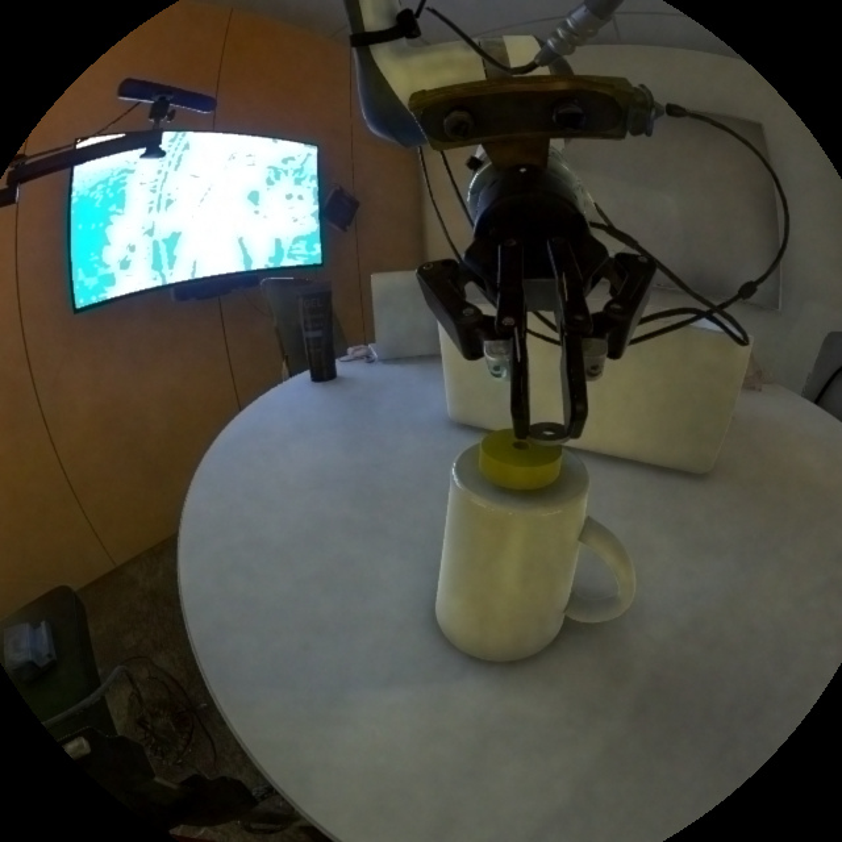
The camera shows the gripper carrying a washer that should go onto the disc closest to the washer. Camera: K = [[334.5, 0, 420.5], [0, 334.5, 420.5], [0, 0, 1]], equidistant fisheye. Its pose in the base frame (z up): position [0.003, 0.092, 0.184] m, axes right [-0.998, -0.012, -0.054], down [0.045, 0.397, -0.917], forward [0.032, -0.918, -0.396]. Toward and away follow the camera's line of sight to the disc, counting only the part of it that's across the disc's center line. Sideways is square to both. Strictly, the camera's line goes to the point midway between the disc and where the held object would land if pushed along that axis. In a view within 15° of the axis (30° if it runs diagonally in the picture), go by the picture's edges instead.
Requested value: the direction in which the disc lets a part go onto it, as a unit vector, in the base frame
[0.00, 0.00, -1.00]
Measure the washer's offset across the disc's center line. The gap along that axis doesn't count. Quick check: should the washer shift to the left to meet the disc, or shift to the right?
It should shift to the left.
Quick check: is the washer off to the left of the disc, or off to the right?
It's off to the right.
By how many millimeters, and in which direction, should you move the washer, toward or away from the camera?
5.4 mm away from the camera
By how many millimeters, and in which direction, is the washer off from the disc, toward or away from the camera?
5.4 mm toward the camera
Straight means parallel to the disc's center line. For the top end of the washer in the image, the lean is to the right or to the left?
left
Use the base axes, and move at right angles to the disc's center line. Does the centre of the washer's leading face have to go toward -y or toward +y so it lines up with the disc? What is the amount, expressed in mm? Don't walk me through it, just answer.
8.6 mm -y
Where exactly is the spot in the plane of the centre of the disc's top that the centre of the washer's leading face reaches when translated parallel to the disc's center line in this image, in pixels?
x=545, y=453
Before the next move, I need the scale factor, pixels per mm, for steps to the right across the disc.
2.3
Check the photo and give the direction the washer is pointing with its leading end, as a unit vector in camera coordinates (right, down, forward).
[0.12, 0.93, 0.35]
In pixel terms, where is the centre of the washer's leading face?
x=547, y=435
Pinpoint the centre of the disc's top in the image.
x=521, y=445
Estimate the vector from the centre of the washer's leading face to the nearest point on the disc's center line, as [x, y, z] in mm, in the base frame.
[8.3, -8.6, 0.0]
